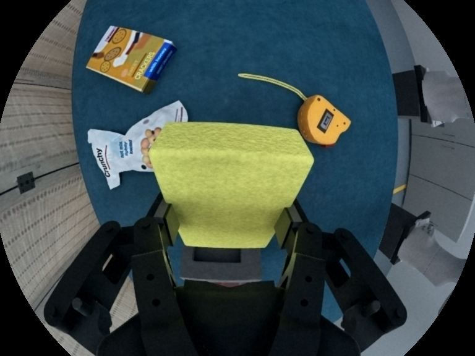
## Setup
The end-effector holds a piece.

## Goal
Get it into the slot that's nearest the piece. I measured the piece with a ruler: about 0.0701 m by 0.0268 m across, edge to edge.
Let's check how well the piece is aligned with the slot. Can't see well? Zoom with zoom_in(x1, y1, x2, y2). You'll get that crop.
zoom_in(110, 100, 360, 350)
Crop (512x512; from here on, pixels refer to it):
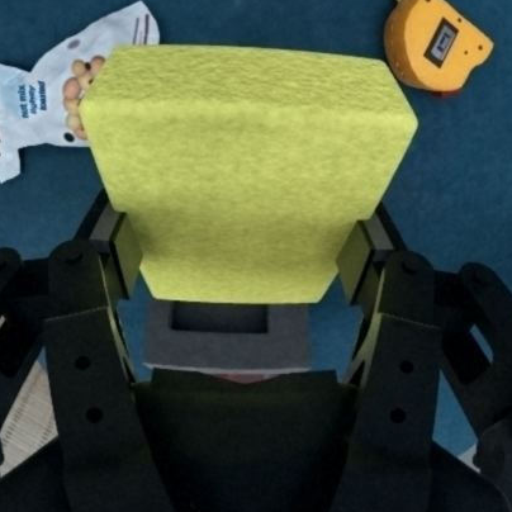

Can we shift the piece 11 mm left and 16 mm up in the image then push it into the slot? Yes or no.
No. Tilt the piece's tail end 2.3 degrees down in the image, pivoting on its leading end. Then make that move, and slide it straight in.

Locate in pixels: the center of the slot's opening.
[219, 312]

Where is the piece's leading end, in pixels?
[237, 276]

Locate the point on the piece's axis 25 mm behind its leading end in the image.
[238, 247]

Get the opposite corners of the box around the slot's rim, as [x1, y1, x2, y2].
[167, 291, 269, 333]

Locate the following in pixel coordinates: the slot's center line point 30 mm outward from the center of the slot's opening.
[218, 300]

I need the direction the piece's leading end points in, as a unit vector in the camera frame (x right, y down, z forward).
[-0.09, 0.69, 0.71]

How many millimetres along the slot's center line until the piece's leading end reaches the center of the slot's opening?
Hard to tell at this size: about 108 to 135 mm. A closer look would help.

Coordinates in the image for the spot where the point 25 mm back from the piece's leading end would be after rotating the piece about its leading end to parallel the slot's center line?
[239, 250]

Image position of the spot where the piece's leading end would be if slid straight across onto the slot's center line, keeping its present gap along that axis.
[214, 242]

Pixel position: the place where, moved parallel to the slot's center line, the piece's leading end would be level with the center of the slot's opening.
[232, 333]

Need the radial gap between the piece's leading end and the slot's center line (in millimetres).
19
